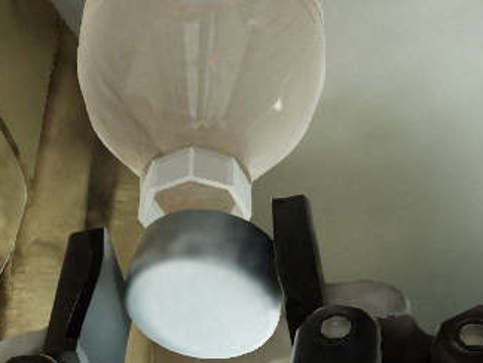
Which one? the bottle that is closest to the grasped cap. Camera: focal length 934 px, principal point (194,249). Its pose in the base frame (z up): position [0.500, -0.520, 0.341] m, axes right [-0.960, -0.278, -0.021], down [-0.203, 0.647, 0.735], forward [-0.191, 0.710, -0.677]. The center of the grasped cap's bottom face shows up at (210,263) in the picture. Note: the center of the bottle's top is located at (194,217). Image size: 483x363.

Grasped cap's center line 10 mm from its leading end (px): (201,301)
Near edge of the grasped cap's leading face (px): (212,208)
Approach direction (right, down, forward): [0.02, -0.74, 0.68]
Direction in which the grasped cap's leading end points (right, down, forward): [0.19, -0.70, 0.69]
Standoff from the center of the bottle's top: 20 mm
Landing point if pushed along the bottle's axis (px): (211,193)

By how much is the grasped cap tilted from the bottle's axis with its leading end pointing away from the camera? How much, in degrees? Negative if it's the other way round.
+2

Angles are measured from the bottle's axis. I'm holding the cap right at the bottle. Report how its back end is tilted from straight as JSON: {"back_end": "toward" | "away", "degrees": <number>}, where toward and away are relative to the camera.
{"back_end": "toward", "degrees": 2}

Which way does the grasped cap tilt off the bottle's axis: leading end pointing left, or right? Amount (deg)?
10° right

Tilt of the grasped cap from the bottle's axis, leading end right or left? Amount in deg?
10° right

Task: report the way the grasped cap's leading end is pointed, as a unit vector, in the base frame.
[-0.17, -0.02, -0.99]

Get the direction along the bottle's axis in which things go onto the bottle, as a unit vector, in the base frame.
[0.00, 0.00, -1.00]

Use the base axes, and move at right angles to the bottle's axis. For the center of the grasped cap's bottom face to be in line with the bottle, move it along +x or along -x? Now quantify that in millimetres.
1 mm +x

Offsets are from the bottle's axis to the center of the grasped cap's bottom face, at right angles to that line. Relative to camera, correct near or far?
Far

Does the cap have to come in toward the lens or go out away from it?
out

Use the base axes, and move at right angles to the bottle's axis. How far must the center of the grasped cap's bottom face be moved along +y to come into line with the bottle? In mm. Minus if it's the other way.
+8
